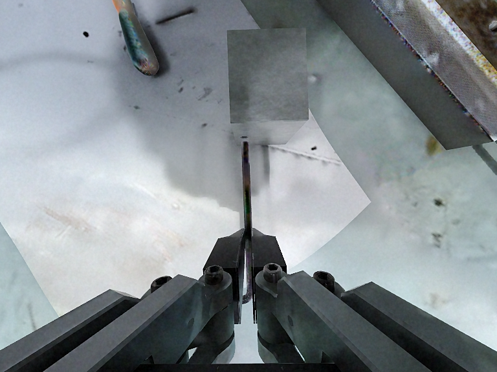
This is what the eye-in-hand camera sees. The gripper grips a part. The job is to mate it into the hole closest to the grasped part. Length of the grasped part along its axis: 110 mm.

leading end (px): (244, 142)
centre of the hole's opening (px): (244, 137)
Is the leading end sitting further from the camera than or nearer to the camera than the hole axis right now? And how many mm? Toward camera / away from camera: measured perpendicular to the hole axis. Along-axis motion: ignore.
Hard to tell from this view: probably between 7.0 mm nearer and 4.0 mm further. A closer look or another angle would help.
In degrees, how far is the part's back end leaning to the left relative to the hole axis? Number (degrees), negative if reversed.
0
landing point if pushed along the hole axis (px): (244, 136)
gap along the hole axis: 4.1 mm
